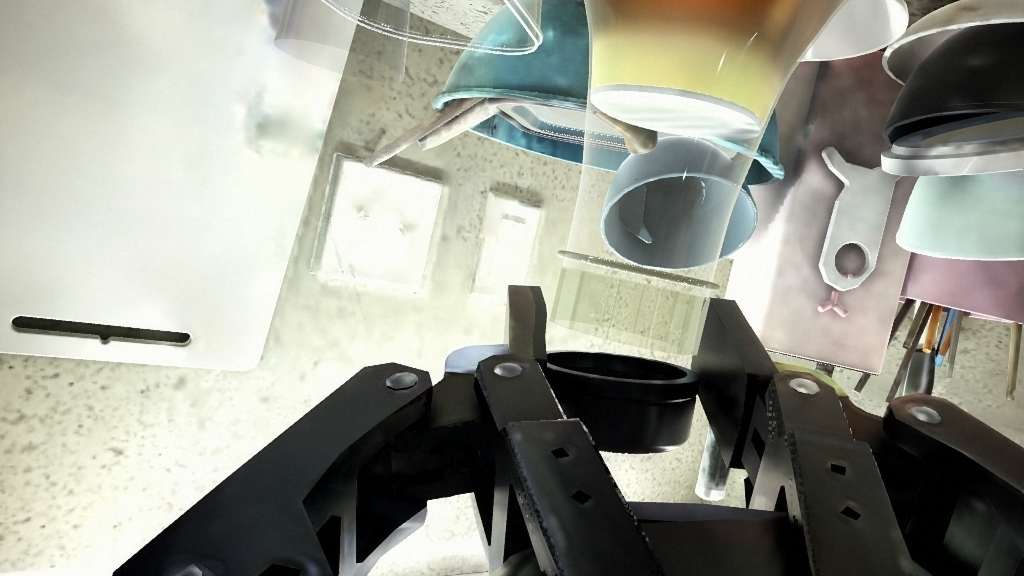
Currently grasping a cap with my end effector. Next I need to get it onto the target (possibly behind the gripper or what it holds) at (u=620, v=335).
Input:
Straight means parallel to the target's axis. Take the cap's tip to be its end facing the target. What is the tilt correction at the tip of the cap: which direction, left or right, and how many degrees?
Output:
Right, 6.9°
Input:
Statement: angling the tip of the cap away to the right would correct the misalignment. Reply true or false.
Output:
true
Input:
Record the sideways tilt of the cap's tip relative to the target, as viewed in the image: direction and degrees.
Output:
Left, 6.9°
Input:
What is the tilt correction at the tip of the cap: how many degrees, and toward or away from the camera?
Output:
1.6° away from the camera
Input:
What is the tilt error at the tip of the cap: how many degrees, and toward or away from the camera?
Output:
1.6° toward the camera
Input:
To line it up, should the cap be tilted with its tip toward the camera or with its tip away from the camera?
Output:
Tilt it 1.6° with its tip away from the camera.
